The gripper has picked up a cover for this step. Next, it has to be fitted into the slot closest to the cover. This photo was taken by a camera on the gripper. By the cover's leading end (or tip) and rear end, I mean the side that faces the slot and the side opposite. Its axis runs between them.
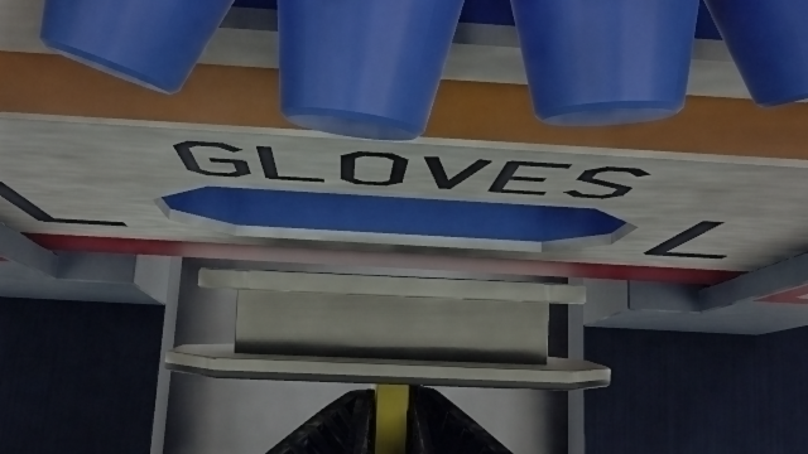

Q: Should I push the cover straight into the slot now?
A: No. Swing the cover's rear end 8 degrees towards the camera, pivoting on its leading end. Move the cover 10 mm towards the camera. Then push it straight in.
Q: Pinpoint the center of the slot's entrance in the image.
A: (395, 222)
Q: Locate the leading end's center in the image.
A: (393, 277)
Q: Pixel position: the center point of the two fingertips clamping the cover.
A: (387, 411)
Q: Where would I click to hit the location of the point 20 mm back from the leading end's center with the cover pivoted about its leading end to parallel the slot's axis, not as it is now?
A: (387, 429)
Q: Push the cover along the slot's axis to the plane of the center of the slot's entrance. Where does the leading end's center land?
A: (394, 239)
